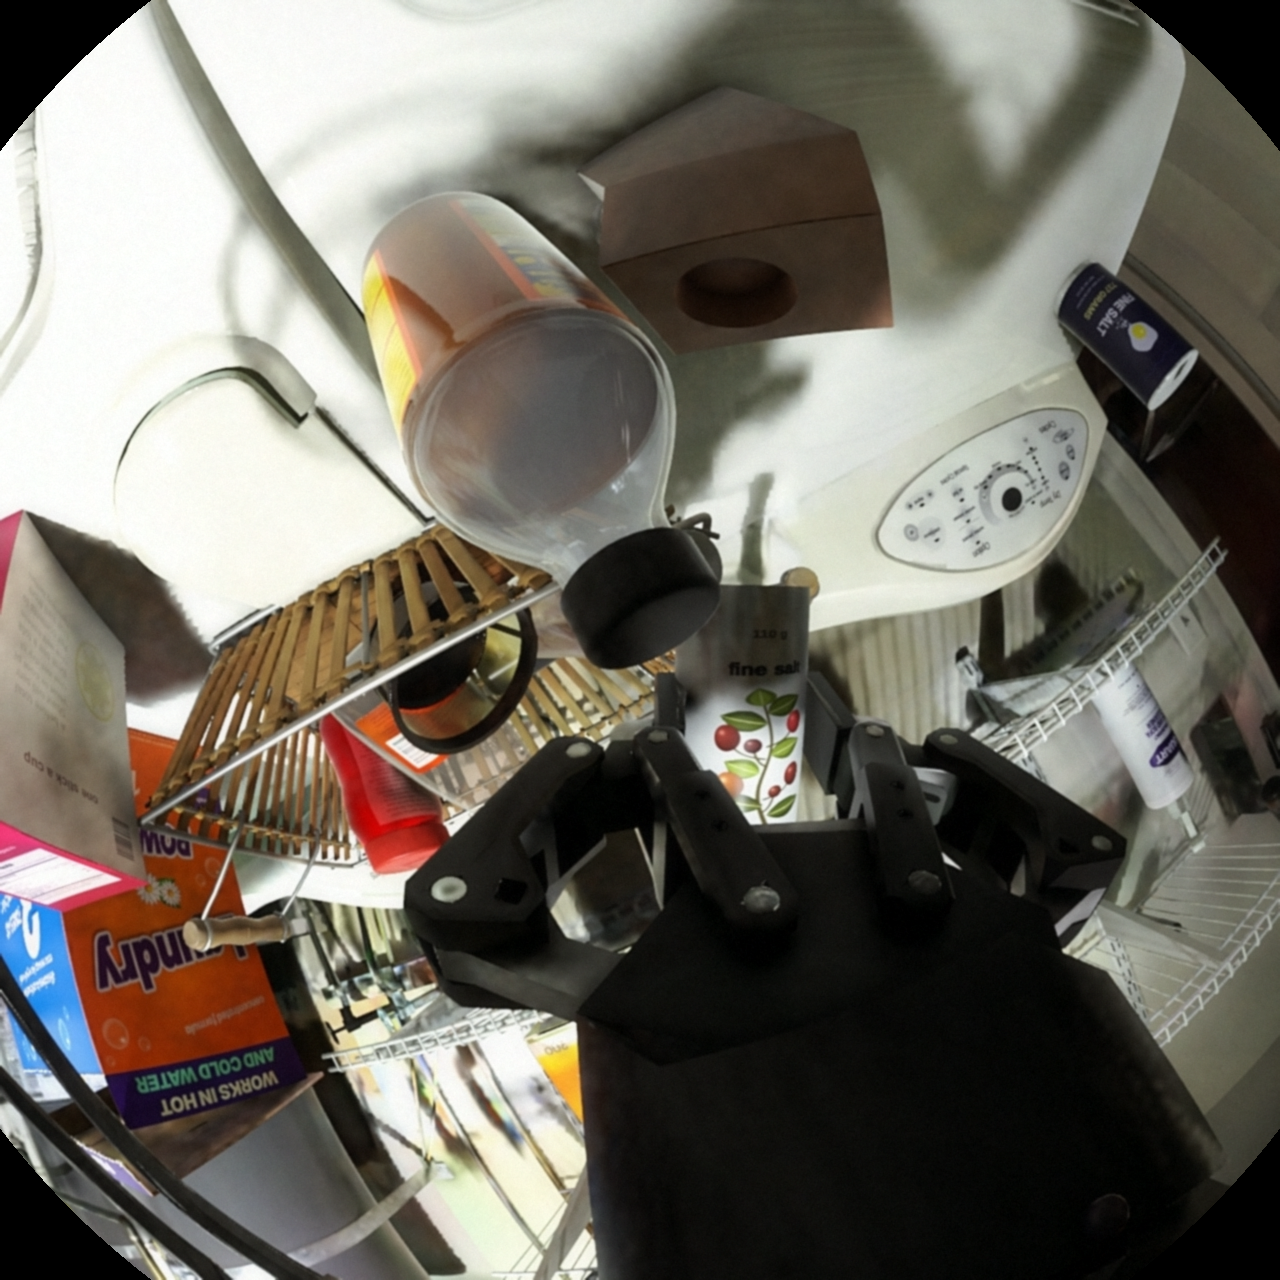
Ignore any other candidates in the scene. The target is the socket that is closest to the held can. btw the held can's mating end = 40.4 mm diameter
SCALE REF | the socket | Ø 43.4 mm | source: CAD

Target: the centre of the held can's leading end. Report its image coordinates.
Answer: (743, 584)
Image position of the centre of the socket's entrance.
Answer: (735, 295)
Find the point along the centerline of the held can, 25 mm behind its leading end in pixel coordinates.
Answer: (741, 667)
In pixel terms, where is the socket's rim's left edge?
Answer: (674, 298)
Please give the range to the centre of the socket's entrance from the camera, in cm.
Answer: 20.7 cm
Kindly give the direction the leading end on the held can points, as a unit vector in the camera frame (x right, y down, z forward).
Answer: [0.01, -0.99, -0.10]
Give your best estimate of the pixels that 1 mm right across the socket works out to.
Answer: 2.9
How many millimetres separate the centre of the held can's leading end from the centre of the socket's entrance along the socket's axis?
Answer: 103.4 mm
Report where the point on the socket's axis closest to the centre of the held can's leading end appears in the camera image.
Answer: (745, 584)
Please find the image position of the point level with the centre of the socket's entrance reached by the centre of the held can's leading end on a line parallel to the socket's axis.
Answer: (734, 296)
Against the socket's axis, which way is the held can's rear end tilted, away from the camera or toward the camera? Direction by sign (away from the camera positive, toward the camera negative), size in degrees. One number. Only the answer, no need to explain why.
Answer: 7.4
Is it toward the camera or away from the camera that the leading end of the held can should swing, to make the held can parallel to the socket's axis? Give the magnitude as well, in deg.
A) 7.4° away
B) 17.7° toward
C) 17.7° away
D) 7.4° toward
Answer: A
